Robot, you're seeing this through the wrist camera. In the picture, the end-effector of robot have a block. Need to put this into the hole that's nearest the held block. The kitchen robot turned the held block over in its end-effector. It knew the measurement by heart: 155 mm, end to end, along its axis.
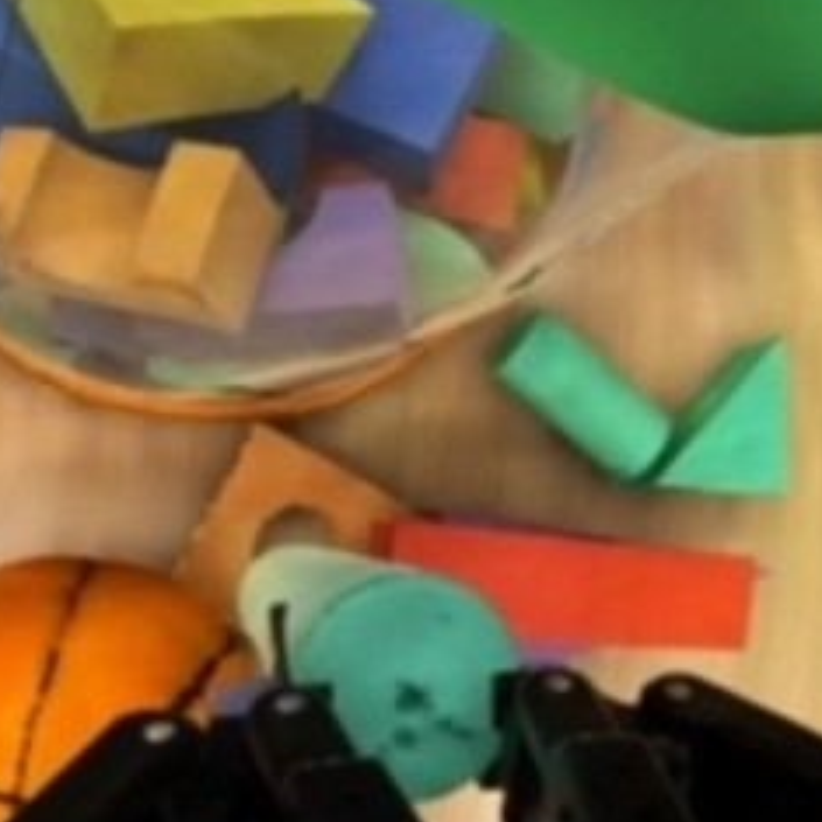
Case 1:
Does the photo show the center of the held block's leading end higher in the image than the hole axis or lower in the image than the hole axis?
lower

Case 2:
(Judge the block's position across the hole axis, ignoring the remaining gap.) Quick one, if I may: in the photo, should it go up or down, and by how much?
Up, 13 mm

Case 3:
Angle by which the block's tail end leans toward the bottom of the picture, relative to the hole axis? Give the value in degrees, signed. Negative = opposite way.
-1

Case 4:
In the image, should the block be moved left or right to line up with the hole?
Right

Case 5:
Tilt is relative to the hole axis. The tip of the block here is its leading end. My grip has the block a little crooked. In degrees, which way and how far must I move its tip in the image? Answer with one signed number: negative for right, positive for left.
2°

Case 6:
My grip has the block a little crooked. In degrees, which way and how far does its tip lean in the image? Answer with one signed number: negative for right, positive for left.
-2°
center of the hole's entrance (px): [301, 554]
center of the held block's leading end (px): [294, 600]
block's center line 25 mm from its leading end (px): [304, 607]
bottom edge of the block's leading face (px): [294, 656]
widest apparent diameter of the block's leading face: 112 px
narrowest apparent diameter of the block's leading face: 111 px
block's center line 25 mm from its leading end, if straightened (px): [307, 609]
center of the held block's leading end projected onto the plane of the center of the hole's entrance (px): [274, 587]
